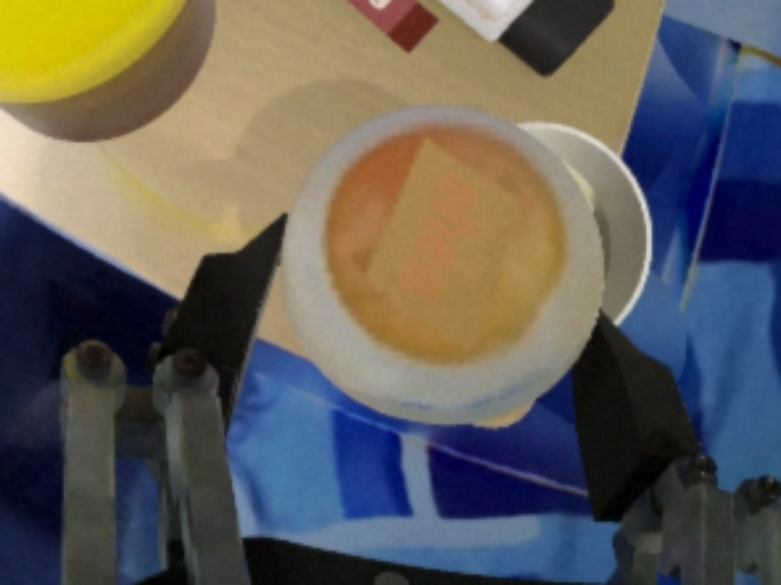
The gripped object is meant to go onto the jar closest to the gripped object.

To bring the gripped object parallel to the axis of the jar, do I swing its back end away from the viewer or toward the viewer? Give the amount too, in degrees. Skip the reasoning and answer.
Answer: 4 deg toward
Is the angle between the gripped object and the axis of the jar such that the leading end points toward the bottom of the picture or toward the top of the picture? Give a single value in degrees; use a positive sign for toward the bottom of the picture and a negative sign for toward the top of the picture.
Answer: 7
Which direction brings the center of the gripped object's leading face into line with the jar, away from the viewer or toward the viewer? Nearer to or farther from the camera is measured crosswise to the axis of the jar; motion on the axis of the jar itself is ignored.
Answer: Away
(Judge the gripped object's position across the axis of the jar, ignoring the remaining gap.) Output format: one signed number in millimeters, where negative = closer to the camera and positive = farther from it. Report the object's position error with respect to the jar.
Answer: -32.8
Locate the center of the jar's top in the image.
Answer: (546,237)
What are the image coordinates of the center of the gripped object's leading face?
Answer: (435,269)
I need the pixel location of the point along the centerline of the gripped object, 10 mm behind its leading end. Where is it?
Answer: (446,261)
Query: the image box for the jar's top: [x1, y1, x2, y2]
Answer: [429, 123, 651, 356]
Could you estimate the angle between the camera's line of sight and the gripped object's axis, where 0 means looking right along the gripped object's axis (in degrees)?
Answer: 17
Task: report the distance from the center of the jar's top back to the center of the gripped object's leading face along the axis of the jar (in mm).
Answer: 14.6
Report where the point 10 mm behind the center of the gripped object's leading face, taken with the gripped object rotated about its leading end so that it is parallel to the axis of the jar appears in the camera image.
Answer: (444,267)
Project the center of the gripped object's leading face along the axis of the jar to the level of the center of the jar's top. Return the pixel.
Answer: (424,272)
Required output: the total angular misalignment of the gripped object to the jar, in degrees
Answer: 8
